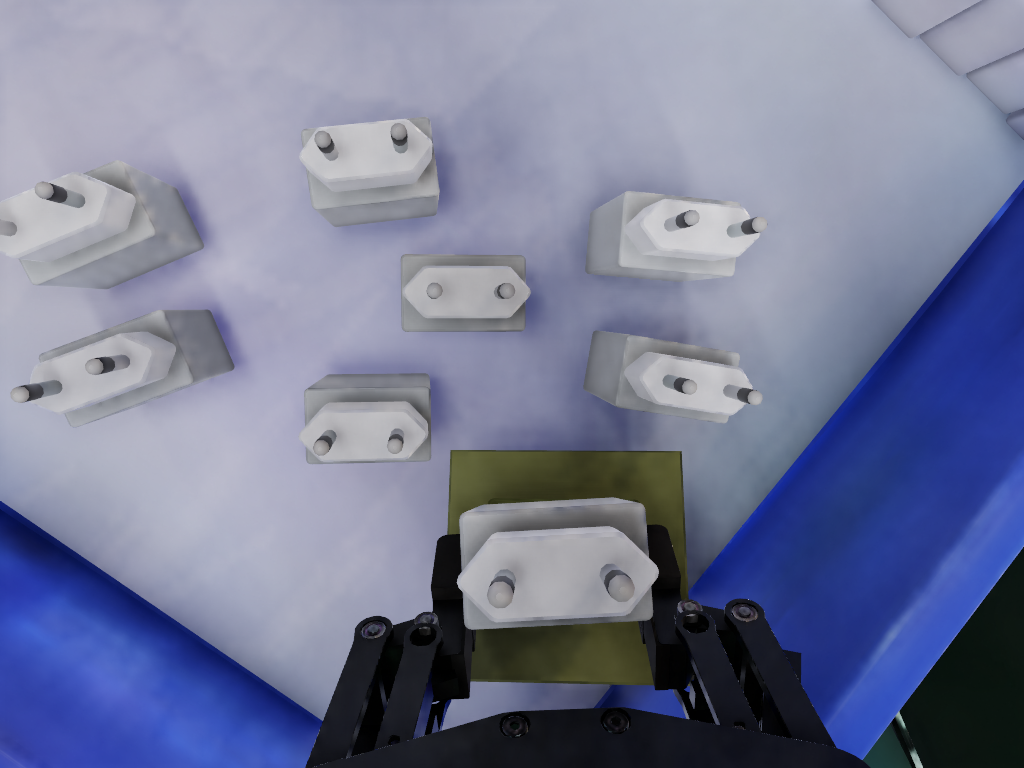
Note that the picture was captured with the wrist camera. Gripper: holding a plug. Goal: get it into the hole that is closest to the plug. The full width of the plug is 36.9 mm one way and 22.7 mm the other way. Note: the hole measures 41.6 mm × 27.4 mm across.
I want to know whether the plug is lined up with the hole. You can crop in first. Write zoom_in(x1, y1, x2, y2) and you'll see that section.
zoom_in(380, 350, 700, 670)
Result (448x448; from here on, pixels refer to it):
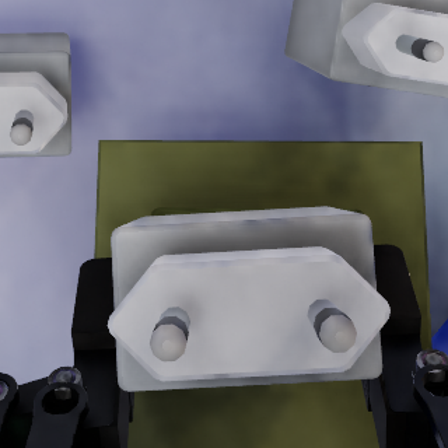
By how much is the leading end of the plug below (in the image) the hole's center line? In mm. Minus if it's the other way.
-0.9
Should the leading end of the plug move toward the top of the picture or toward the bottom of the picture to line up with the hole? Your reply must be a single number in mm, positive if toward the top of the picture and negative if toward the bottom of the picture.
-0.9
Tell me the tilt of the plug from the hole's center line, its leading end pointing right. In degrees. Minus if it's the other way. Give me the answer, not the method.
-1
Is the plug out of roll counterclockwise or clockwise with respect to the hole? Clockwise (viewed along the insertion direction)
Counterclockwise
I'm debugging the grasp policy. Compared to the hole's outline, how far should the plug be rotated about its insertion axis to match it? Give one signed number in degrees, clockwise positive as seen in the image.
4°
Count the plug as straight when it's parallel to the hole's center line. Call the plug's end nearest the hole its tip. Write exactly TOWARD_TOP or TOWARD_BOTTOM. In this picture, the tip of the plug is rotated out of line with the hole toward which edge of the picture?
TOWARD_TOP
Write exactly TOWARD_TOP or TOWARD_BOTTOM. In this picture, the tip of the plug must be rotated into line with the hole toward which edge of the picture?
TOWARD_BOTTOM
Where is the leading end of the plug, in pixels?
(239,273)
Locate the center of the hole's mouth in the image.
(257,280)
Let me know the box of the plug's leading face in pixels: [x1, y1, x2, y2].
[136, 205, 343, 341]
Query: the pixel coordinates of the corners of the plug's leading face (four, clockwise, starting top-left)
(136,216), (334,205), (343,330), (142,341)
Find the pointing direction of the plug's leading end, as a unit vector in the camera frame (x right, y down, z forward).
[0.03, 0.13, 0.99]
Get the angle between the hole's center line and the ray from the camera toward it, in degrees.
4°
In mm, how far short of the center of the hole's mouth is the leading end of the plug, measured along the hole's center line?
Can't tell exactly from nearly end-on: probably 0 to 10 mm. A look from the side would settle it.
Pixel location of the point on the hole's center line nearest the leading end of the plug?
(258,278)
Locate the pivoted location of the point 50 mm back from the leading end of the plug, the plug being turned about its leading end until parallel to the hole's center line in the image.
(237,248)
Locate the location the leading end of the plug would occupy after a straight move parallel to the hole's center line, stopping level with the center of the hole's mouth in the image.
(239,275)
